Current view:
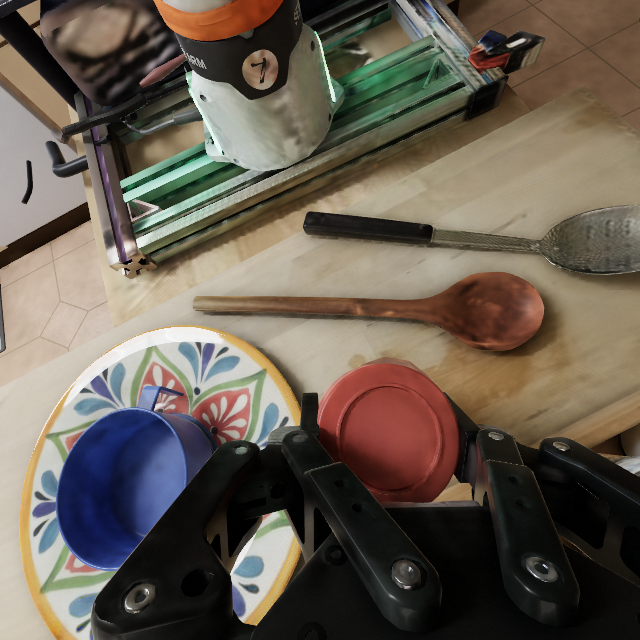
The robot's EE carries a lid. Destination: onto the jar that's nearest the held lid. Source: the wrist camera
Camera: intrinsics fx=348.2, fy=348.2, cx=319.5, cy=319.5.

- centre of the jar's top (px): (389, 404)
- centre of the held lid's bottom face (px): (379, 430)
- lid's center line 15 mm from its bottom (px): (386, 434)
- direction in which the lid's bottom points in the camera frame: [-0.03, 0.20, 0.98]
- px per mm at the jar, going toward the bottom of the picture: 2.0

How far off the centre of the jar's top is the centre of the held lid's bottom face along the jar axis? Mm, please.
Can't tell exactly when looking along the axis: probably 18 to 38 mm. A look from the side would help.
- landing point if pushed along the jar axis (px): (381, 431)

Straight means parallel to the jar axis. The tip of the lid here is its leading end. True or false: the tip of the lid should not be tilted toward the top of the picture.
True

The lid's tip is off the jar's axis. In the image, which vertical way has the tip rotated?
Up

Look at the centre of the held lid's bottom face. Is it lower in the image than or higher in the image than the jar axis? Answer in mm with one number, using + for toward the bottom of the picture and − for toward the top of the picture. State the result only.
13.5

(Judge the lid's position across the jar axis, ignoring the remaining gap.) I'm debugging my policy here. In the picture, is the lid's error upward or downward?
Downward

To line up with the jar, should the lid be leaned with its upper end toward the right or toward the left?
Its upper end should be leaned toward the left.
